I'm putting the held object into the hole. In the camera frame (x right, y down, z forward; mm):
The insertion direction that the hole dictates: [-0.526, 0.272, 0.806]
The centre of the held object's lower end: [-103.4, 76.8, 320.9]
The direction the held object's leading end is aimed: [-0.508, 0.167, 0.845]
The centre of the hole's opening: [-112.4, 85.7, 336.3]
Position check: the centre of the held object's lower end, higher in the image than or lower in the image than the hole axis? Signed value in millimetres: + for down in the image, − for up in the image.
-3.6
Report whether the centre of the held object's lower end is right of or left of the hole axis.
Left
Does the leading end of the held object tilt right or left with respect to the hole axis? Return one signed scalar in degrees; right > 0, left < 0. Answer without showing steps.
1
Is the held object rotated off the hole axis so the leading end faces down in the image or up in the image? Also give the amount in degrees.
Up, 6°
